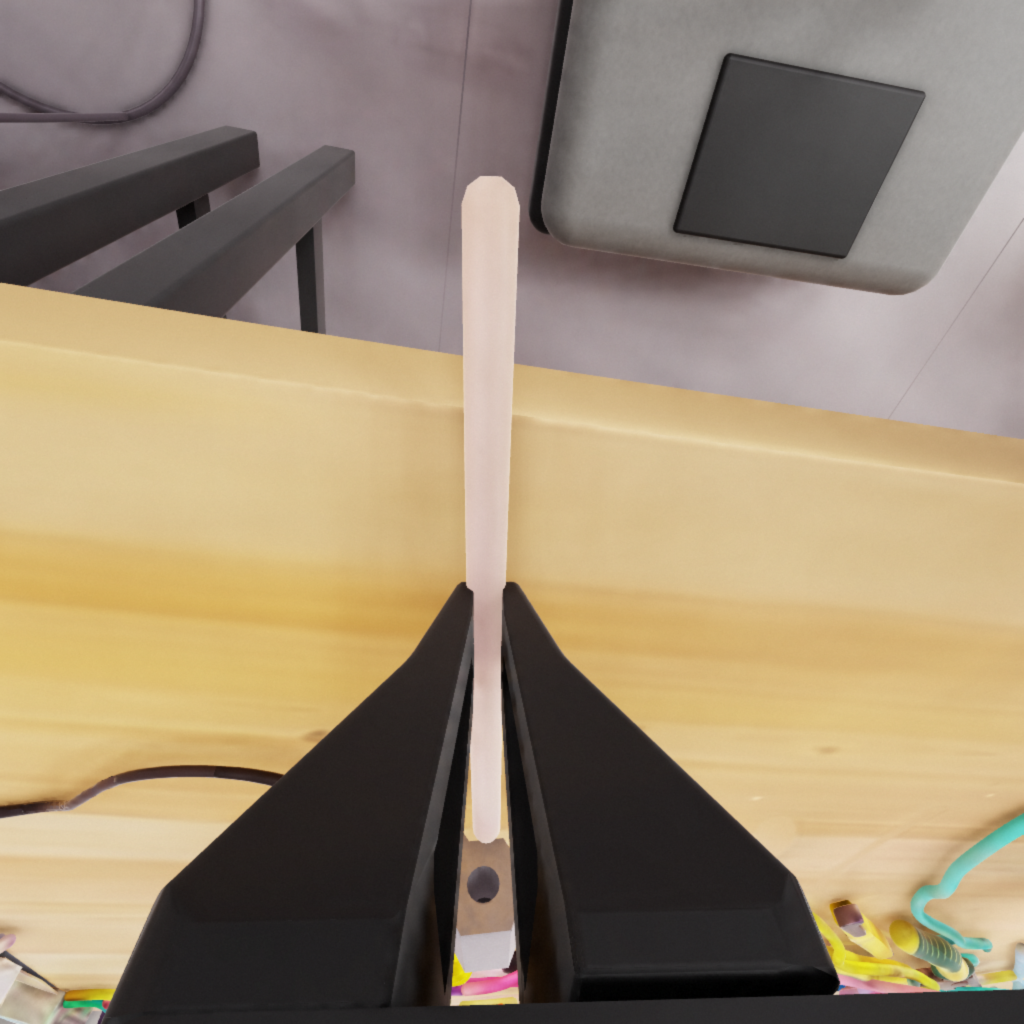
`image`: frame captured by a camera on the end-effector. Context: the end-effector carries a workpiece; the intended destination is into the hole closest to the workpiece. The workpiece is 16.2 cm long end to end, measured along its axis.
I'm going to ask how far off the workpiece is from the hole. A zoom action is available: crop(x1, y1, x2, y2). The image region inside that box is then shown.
crop(390, 740, 590, 940)
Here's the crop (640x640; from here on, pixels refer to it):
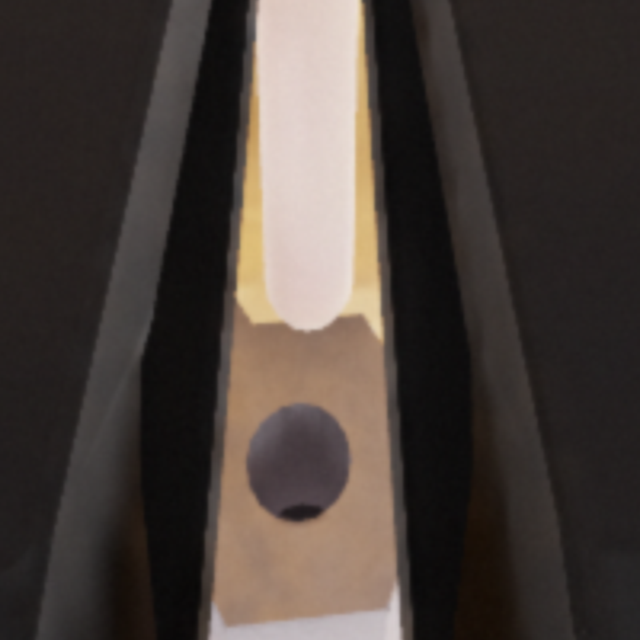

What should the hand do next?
Tilt the workpiece's tail end 7 degrees towards the camera, pivoting on its leading end. Shift the workpiece 1 mm left and 8 mm towards the camera. Then push it straight in.

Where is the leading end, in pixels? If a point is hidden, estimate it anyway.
(308, 301)

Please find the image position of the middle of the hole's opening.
(298, 461)

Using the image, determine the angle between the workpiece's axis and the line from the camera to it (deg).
27

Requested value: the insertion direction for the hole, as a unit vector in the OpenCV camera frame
[-0.02, 0.77, 0.64]

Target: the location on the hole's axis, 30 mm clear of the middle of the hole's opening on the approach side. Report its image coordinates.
(294, 331)

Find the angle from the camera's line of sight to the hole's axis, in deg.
17

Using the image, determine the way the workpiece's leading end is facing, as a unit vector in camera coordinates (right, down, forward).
[-0.03, 0.84, 0.54]

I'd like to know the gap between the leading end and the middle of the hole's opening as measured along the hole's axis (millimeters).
13

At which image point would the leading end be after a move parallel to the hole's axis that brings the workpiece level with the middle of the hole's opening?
(309, 359)

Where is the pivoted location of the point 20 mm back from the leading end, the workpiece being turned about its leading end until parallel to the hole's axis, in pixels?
(307, 203)

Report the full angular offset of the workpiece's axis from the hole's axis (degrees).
7
